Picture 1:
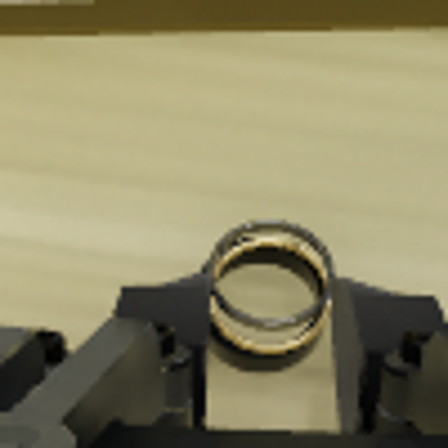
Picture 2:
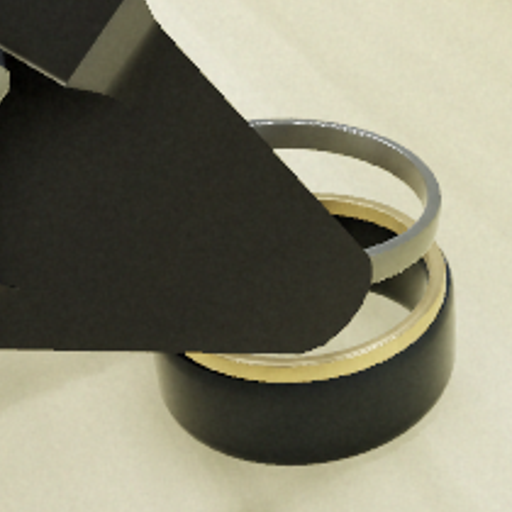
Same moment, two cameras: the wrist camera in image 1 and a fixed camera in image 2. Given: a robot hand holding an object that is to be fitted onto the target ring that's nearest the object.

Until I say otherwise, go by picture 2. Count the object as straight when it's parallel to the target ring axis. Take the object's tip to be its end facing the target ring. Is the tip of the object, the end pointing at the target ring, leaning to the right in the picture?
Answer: No
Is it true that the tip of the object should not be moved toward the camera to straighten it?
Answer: Yes
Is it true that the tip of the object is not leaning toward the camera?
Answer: No
